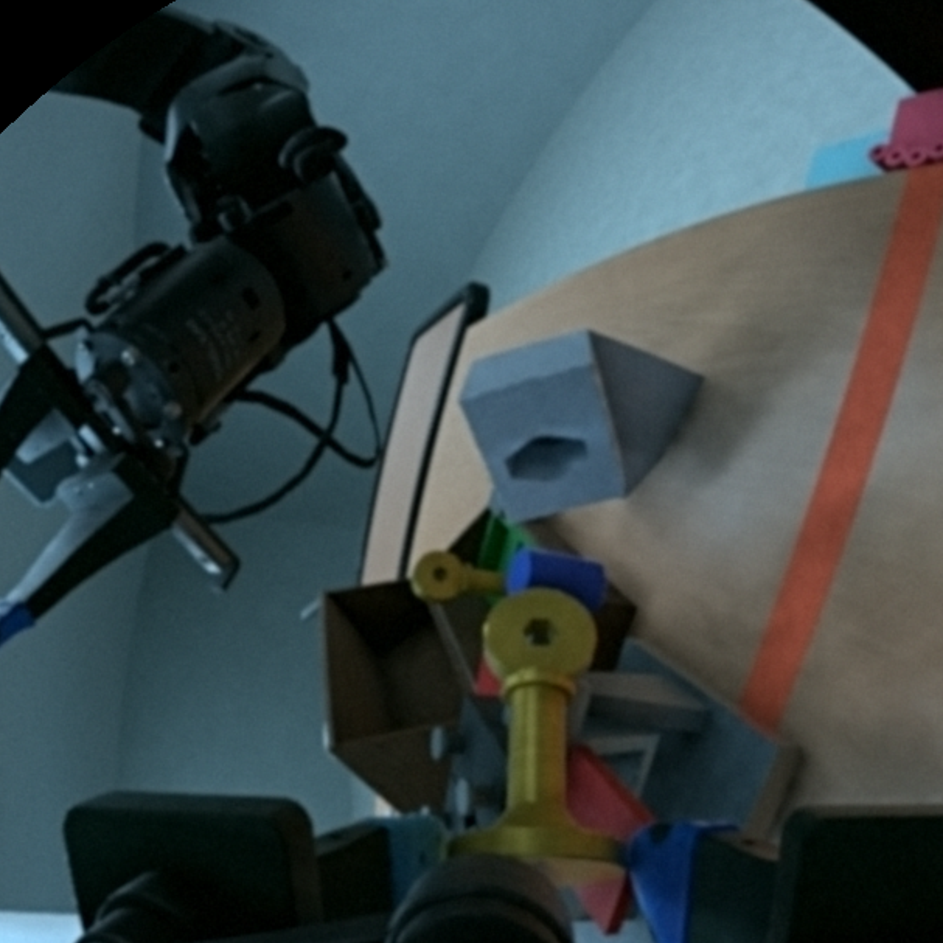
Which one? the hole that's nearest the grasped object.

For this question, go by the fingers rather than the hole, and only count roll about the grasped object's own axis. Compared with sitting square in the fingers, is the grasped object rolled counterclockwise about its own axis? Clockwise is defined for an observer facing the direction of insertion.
no
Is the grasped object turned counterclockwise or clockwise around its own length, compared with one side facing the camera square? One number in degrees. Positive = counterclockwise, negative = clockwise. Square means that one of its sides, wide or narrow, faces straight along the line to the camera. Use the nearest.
-3
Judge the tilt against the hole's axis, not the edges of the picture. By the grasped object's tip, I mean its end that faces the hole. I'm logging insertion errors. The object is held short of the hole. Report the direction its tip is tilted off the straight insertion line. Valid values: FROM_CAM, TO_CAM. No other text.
TO_CAM
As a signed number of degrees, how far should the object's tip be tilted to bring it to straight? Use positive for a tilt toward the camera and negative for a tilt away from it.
-13°
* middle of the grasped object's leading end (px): x=541, y=595
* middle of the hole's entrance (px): x=546, y=459
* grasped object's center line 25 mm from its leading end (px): x=538, y=678
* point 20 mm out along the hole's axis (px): x=545, y=486
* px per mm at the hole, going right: 2.8
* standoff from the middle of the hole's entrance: 76.1 mm
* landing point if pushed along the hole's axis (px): x=545, y=458
